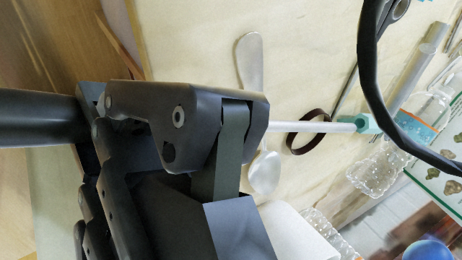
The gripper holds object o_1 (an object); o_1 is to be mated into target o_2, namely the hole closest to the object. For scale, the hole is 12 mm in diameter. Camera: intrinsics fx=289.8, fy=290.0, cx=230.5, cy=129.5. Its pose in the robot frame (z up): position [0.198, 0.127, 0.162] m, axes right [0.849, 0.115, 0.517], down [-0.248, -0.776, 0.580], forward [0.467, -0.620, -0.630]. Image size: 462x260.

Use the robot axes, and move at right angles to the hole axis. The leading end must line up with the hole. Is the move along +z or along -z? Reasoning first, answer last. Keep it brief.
Move down in the image ≈ -5.5 mm, along [-0.27, -0.80, 0.54]
Move farther from the camera ≈ 0.1 mm, along [-0.17, -0.51, -0.84]
z: -5.5 × 0.54 + 0.1 × -0.84 = -3.1 mm
Answer: -z

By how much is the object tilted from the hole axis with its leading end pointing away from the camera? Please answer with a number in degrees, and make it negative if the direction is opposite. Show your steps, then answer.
Leading end at (353, 128)
50 mm back along its center line: (327, 127)
If it were straight, that would be at (327, 127)
The difference has a component of 0.7 px farther from the camera
At about 0.91 px/mm, that's 0.7 / 0.91 = 0.8 mm
Its rear end leans asin(0.8 / 50) = 1° that way, so its leading end points closer to the camera
Answer: -1

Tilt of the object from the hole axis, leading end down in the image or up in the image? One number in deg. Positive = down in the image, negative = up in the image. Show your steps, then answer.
Leading end at (353, 128)
50 mm back along its center line: (327, 127)
If it were straight, that would be at (327, 127)
The difference has a component of 0.1 px down in the image
At about 1.01 px/mm, that's 0.1 / 1.01 = 0.1 mm
Its rear end leans asin(0.1 / 50) = 0° that way
Answer: 0

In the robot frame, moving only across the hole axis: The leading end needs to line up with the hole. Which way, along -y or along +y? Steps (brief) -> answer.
Move down in the image ≈ -5.5 mm, along [-0.27, -0.80, 0.54]
Move farther from the camera ≈ 0.1 mm, along [-0.17, -0.51, -0.84]
y: -5.5 × -0.8 + 0.1 × -0.51 = 4.3 mm
Answer: +y

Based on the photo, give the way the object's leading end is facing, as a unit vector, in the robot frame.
[0.95, -0.31, 0.01]

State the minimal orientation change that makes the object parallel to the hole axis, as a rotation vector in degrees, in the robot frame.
[0, 1, -1]

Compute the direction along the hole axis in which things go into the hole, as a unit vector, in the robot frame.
[0.95, -0.32, 0.00]

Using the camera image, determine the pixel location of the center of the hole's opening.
(359, 123)

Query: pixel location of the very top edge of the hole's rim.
(360, 117)

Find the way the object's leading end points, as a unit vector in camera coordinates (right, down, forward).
[0.78, 0.01, 0.63]

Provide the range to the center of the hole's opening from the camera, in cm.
35.9 cm

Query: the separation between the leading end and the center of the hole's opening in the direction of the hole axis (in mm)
14.7 mm

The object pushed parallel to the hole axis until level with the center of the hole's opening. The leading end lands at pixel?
(359, 128)
